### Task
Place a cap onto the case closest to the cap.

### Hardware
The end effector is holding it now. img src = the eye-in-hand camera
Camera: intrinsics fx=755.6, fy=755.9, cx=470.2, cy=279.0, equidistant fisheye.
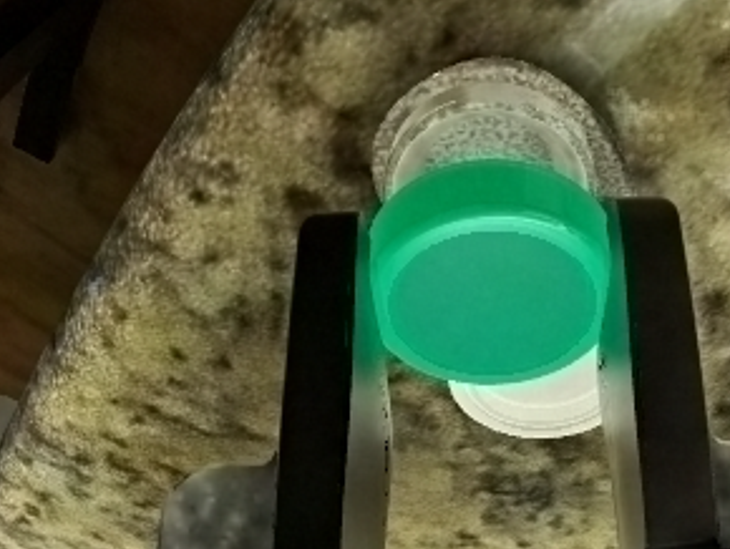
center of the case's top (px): x=490, y=196
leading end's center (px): x=490, y=260
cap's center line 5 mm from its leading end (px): x=491, y=288
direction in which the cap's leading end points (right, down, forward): [0.00, -0.70, 0.71]
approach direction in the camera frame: [0.02, -0.65, 0.76]
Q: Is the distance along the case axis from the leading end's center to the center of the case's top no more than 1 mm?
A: no
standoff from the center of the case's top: 8 mm
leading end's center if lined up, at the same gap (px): x=490, y=233
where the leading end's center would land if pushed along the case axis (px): x=490, y=222
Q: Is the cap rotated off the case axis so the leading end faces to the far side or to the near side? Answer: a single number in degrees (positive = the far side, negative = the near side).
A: -4
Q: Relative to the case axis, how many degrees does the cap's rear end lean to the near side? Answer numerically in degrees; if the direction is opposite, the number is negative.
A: -4
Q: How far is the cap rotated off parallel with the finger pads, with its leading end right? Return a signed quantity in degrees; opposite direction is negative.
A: 0
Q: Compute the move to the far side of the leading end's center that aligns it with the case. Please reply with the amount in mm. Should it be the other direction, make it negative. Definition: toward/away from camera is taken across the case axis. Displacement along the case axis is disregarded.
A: -4
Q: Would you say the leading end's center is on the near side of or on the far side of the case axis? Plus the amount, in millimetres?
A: 4 mm to the far side
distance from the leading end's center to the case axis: 4 mm
